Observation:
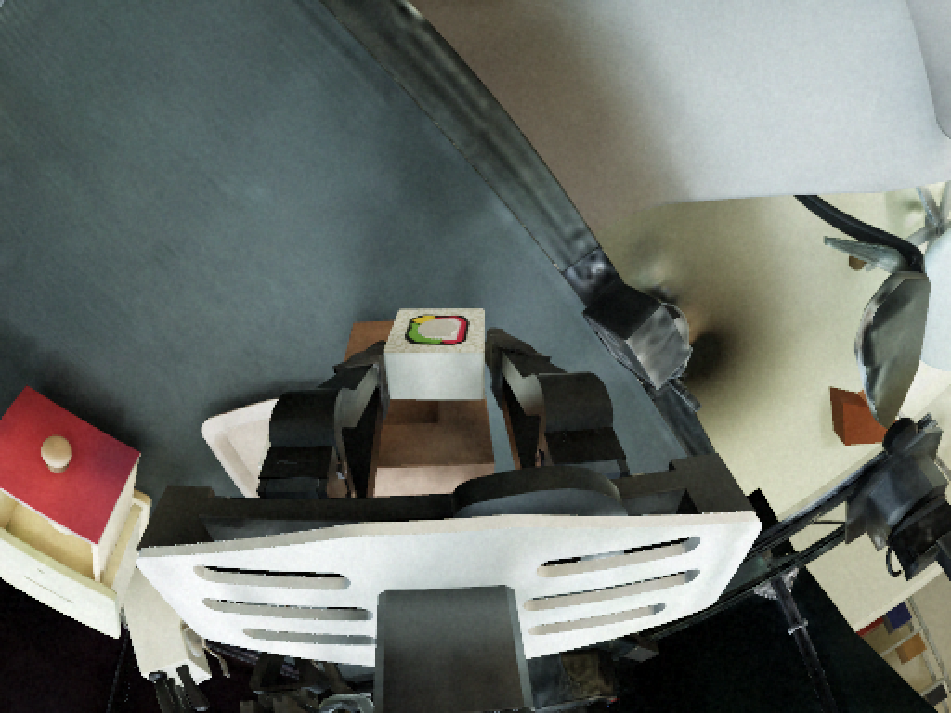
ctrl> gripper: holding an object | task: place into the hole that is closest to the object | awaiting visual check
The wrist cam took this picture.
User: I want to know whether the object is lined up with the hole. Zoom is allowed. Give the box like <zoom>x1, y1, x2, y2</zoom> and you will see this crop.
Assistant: <zoom>250, 190, 600, 540</zoom>
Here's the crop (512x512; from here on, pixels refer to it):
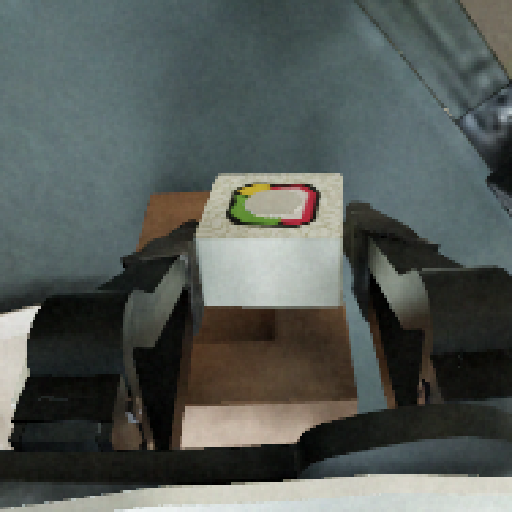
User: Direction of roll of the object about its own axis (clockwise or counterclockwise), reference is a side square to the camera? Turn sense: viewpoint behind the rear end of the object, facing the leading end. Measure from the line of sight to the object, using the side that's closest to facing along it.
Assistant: clockwise
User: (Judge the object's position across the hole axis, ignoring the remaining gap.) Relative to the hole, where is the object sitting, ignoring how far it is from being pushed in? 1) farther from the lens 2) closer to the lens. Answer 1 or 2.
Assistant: 2
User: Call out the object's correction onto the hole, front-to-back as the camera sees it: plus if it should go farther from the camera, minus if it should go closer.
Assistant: +6.4 mm
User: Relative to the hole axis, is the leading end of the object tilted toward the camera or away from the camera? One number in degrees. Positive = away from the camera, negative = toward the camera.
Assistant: -6
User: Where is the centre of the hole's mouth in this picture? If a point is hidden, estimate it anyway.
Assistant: (212, 299)
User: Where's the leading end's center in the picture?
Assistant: (277, 270)
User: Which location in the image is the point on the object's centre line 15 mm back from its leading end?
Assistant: (274, 224)
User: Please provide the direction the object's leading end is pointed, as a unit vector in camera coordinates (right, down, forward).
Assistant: [0.01, 0.86, 0.51]
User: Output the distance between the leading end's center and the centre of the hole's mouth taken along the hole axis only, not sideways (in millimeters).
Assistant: 13.9 mm
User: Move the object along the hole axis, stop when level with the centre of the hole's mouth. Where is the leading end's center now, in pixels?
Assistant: (280, 306)
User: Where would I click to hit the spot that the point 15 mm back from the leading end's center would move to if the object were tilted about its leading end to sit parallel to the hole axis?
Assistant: (275, 227)
